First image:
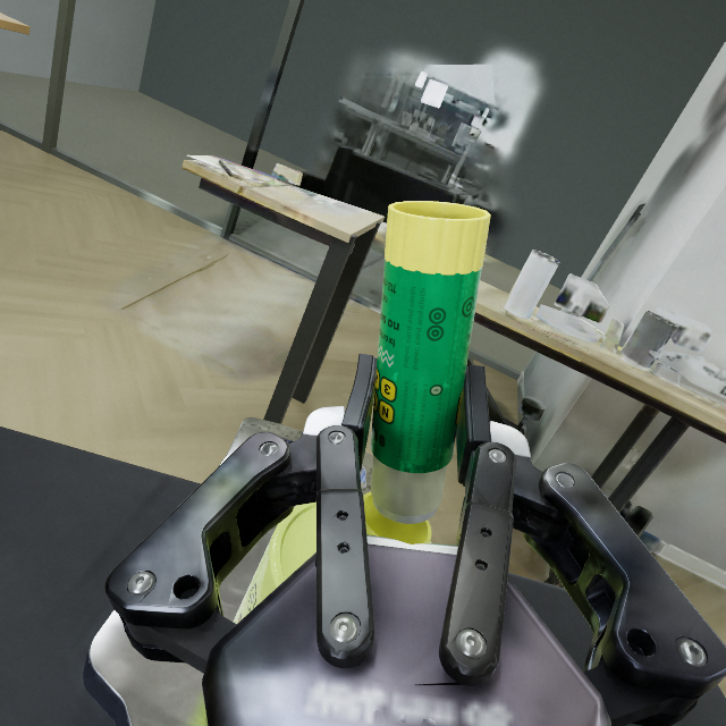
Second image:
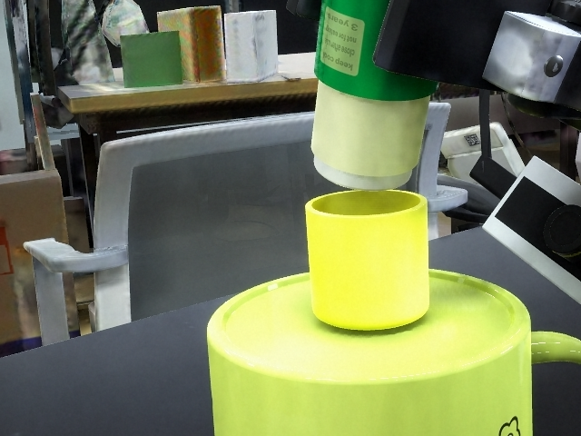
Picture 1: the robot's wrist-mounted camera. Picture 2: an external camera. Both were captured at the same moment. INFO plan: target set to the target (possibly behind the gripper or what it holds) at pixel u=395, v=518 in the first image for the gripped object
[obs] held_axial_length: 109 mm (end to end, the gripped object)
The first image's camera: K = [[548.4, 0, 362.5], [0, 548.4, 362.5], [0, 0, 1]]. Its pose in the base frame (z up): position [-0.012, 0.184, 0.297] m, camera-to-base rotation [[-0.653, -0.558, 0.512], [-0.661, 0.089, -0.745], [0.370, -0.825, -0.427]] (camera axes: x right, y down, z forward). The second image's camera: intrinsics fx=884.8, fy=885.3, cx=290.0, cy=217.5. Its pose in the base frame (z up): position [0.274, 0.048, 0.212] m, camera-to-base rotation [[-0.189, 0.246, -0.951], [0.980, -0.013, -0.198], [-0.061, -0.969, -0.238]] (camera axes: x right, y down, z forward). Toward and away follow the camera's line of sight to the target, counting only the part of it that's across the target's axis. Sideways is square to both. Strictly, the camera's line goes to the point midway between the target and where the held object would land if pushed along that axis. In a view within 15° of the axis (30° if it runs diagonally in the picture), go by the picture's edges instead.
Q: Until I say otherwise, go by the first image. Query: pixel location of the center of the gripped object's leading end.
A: [405, 502]

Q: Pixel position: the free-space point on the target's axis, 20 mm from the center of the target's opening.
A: [416, 481]

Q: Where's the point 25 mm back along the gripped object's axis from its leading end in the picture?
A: [411, 447]

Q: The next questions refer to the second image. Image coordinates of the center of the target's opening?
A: [366, 202]

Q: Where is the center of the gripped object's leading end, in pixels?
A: [362, 169]

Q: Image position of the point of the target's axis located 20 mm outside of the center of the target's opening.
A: [362, 124]

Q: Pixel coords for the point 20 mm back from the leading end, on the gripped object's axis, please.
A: [373, 95]

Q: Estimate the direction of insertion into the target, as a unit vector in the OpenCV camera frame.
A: [0.06, 0.97, 0.24]

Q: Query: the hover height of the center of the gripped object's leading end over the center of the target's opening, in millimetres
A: 8.7

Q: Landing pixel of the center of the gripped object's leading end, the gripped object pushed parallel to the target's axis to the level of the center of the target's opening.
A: [363, 202]

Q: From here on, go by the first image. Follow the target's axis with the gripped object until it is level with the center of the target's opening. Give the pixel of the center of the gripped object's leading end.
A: [396, 518]

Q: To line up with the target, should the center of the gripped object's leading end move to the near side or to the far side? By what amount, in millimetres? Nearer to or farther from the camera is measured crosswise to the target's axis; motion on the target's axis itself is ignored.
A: 0.6 mm to the near side

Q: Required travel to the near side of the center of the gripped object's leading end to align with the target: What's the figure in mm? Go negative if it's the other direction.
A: 0.6

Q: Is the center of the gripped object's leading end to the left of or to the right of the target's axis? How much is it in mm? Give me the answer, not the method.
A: 0.2 mm right

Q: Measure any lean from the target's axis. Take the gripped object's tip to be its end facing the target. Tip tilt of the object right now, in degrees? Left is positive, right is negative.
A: -18°

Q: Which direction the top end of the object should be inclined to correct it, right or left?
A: It should be inclined to the right.

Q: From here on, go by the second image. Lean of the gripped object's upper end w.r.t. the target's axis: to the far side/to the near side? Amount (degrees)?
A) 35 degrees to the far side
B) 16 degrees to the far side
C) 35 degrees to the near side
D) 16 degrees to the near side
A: D

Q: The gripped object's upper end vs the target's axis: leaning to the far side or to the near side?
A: near side
